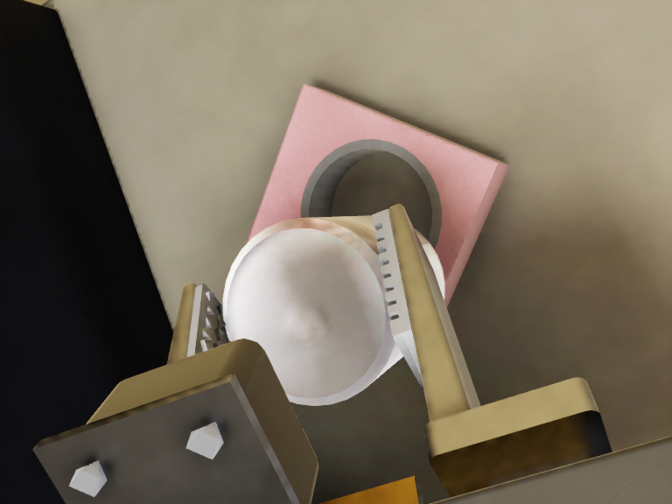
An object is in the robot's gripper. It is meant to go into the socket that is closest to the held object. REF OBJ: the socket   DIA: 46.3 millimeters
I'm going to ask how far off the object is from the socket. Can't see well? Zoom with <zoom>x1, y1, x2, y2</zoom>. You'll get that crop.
<zoom>190, 80, 570, 460</zoom>
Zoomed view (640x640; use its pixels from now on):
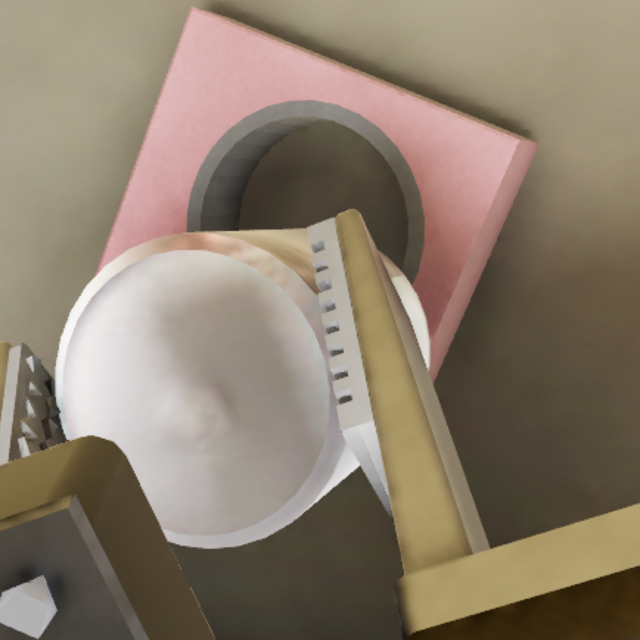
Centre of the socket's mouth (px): [300, 228]
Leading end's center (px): [313, 347]
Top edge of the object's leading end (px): [290, 230]
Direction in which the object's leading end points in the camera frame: [0.34, -0.06, 0.94]
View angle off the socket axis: 22°
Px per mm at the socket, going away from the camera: 4.5
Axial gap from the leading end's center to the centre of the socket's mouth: 24 mm
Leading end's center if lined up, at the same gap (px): [253, 232]
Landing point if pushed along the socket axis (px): [355, 333]
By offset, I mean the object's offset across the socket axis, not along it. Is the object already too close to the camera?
Yes
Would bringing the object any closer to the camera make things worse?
Yes
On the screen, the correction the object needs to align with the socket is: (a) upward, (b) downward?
(a) upward
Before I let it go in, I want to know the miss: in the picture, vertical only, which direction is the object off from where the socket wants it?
Down
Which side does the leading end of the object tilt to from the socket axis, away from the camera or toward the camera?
Away
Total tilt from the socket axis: 5°
